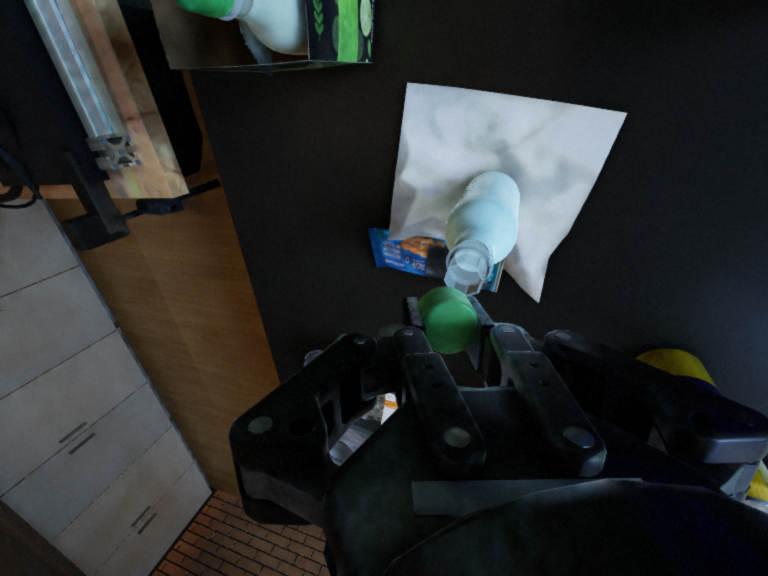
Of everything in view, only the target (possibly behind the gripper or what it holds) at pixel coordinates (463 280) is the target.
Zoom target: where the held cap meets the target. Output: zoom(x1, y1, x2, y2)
zoom(390, 260, 510, 380)
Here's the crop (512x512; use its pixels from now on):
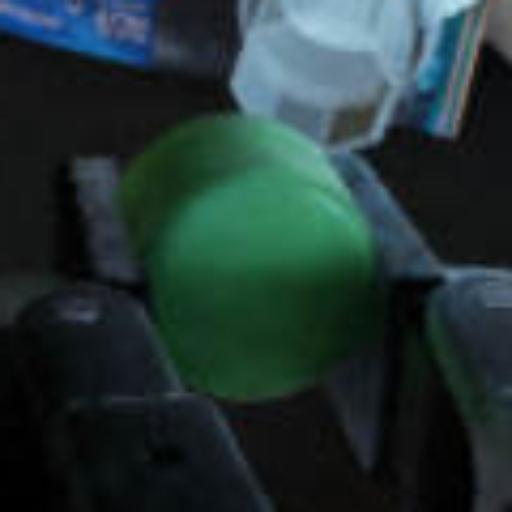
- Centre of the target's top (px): (314, 86)
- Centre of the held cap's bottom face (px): (225, 223)
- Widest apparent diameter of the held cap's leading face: 237 px
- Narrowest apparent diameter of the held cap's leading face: 213 px
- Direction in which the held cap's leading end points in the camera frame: [-0.02, -0.32, 0.95]
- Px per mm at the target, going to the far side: 7.2
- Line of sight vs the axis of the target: 29.4°
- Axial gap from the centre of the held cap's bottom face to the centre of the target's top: 25.3 mm
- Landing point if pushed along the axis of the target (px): (268, 113)
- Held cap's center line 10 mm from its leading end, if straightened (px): (205, 275)
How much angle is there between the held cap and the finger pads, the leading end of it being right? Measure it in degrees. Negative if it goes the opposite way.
-0.3
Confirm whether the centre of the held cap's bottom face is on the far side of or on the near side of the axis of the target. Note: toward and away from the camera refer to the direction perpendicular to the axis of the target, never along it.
Far side
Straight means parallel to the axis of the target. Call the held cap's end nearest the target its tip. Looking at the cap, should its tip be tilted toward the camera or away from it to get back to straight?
toward
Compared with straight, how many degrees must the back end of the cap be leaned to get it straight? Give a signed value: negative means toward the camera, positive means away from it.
+16.7°
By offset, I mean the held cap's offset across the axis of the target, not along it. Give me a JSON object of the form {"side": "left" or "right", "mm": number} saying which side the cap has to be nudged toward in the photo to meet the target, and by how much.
{"side": "right", "mm": 4.2}
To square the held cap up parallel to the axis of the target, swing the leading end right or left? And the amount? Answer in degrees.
Right, 18.2°
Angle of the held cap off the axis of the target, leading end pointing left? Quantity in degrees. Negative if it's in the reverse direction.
18.2
